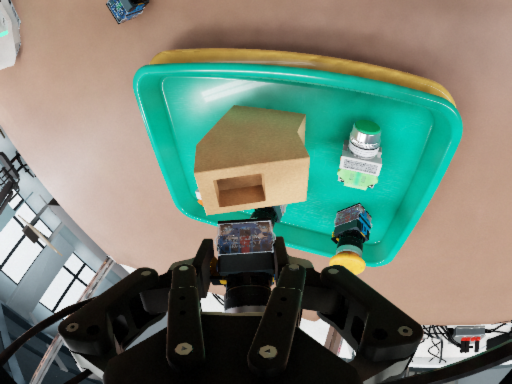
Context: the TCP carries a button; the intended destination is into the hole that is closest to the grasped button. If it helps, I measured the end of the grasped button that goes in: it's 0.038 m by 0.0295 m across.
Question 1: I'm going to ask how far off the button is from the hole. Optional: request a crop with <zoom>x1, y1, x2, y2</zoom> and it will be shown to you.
<zoom>130, 130, 340, 340</zoom>
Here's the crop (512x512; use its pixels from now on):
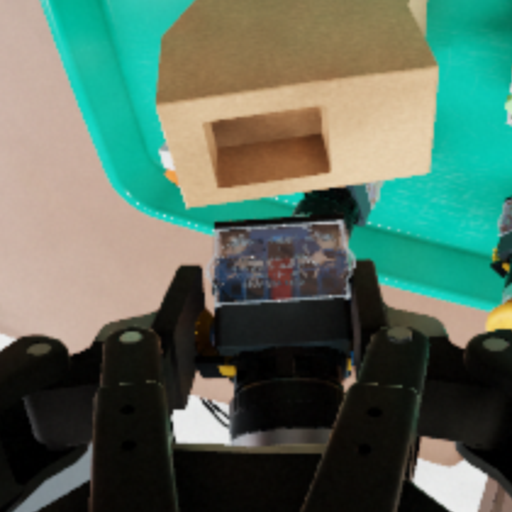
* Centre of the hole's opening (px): (269, 149)
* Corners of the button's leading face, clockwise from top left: (214, 221), (343, 212), (342, 265), (229, 272)
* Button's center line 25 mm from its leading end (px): (285, 325)
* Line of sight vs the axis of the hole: 43 degrees
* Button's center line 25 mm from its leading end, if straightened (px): (292, 320)
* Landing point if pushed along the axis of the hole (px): (270, 152)
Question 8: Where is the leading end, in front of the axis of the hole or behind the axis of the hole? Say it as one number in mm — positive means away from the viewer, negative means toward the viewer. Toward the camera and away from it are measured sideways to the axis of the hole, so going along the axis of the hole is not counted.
1.5
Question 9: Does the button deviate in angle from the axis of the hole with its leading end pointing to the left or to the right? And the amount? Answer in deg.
4 degrees right
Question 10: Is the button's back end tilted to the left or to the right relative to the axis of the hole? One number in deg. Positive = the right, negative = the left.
-4
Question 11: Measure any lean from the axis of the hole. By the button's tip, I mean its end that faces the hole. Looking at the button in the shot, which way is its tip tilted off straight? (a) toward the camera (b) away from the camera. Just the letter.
a
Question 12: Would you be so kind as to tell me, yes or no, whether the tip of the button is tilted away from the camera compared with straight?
No
